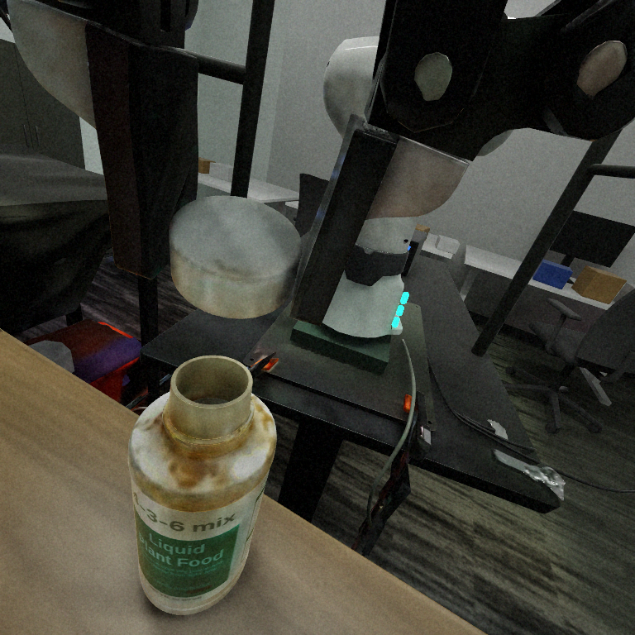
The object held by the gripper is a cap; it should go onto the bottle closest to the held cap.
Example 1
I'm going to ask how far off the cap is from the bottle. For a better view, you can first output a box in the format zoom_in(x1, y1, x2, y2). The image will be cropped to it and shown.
zoom_in(80, 160, 370, 450)
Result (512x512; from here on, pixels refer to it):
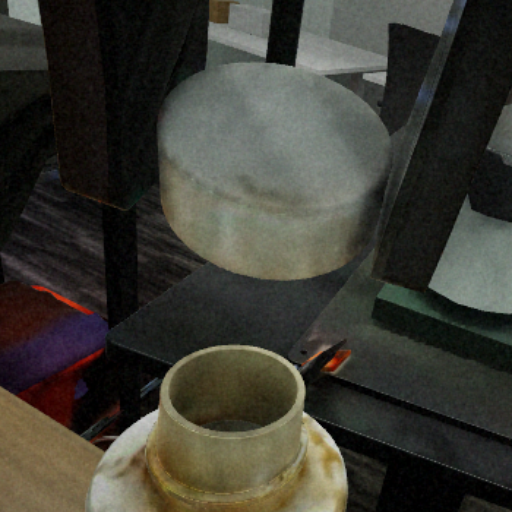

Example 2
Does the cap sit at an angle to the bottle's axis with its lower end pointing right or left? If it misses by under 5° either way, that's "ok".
ok

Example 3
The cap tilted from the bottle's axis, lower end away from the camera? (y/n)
yes

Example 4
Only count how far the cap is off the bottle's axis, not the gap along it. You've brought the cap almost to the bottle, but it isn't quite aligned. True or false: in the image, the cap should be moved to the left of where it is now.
True

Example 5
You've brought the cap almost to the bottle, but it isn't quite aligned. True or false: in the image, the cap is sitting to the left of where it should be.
False

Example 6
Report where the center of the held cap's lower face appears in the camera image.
(275, 198)

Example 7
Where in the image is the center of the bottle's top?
(235, 385)

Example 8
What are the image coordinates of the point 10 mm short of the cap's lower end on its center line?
(282, 137)

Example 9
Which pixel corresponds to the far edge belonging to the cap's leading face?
(280, 131)

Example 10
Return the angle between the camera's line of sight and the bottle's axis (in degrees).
48.5°

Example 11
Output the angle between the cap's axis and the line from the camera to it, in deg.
44.9°

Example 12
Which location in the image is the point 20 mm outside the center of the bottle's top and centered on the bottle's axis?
(245, 275)

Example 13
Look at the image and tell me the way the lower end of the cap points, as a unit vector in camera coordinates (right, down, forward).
[-0.28, 0.60, 0.75]

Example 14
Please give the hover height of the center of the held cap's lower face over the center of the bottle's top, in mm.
32 mm

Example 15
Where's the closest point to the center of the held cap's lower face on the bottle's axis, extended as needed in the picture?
(252, 195)

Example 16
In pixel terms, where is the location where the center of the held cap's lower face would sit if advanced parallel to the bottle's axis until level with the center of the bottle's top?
(255, 386)
